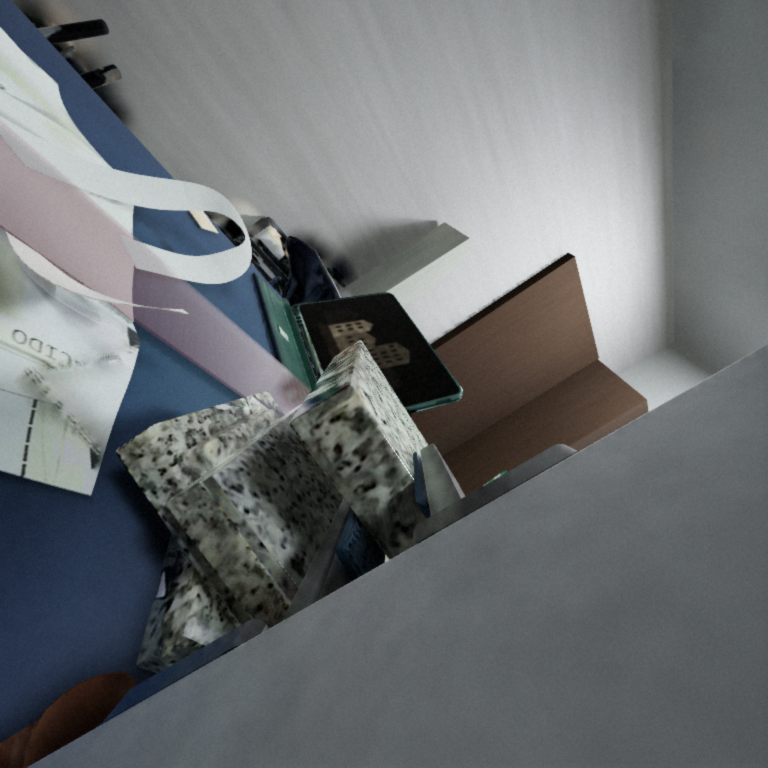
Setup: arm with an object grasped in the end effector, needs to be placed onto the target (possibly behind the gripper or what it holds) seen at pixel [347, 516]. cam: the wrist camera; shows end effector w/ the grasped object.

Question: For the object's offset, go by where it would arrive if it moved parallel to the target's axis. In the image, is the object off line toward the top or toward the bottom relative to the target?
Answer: Toward the top

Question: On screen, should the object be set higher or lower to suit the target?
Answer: lower

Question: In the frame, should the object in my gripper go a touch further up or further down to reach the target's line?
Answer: down

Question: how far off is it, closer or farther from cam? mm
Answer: closer, 5.6 mm

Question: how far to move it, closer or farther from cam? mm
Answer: farther, 5.6 mm

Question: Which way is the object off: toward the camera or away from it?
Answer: Toward the camera, 5.6 mm.

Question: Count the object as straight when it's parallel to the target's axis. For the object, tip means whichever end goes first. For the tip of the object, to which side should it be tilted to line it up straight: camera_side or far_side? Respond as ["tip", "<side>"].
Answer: ["tip", "far_side"]

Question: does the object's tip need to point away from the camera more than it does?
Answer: yes
